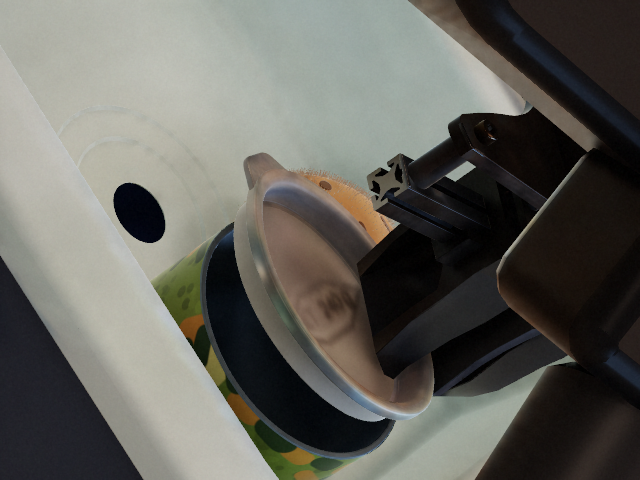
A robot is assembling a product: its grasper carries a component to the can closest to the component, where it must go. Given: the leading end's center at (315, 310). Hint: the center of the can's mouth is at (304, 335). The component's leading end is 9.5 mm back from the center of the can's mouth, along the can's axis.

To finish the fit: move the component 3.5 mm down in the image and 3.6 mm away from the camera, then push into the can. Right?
No. Swing the component's rear end 13° toward the camera, pivoting on its leading end. Then make that move, and slide it straight in.
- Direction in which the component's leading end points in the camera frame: [-0.76, 0.52, 0.39]
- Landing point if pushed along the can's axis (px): (288, 327)
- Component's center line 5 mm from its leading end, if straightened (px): (329, 300)
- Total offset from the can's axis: 5.0 mm
